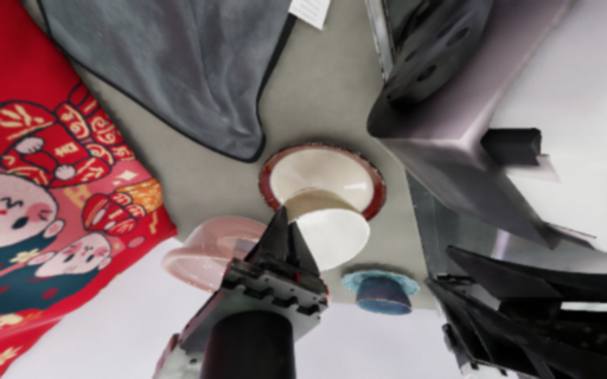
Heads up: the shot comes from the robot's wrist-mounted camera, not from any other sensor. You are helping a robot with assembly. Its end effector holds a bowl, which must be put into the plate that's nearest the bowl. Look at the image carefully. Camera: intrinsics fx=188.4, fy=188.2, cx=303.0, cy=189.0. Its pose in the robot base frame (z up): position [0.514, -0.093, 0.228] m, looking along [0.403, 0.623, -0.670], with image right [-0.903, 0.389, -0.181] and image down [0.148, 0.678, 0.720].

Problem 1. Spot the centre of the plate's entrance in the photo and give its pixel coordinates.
(318, 197)
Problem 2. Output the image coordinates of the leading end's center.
(308, 206)
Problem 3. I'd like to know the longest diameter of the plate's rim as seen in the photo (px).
124 px
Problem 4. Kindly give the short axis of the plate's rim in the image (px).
83 px
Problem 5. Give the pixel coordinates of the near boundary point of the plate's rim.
(329, 146)
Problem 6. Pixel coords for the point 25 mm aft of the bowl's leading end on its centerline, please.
(312, 219)
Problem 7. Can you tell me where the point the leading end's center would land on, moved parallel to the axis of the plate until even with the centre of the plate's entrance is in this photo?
(313, 187)
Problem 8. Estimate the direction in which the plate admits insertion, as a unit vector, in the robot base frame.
[0.00, 0.00, -1.00]
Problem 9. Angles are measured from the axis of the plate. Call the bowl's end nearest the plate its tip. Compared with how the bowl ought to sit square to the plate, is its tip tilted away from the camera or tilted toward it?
Away from the camera
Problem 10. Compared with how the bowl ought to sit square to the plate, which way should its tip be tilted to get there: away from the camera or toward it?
Toward it
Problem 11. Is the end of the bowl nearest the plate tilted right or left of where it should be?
left
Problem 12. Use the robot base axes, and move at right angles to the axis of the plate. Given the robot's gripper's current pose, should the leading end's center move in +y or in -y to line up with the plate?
+y
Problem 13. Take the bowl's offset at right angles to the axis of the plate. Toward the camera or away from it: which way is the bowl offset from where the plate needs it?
Toward
